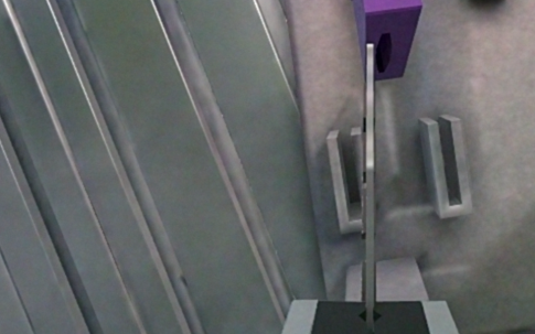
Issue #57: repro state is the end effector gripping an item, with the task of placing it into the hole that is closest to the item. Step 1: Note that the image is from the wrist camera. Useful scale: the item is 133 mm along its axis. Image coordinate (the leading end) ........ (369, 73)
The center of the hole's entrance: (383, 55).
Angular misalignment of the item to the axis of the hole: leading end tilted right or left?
Right
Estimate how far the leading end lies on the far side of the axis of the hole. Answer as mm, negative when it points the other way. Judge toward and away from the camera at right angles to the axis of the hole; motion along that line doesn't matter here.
-6.0
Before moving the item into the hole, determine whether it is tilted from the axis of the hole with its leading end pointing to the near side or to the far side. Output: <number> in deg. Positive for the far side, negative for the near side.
11
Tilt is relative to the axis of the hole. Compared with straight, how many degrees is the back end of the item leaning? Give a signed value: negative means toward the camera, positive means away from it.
-11°
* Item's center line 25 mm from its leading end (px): (368, 159)
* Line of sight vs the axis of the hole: 70°
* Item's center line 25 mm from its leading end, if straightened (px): (382, 162)
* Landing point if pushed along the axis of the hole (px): (365, 50)
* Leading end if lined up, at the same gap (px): (386, 77)
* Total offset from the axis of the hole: 7.7 mm
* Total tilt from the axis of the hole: 13°
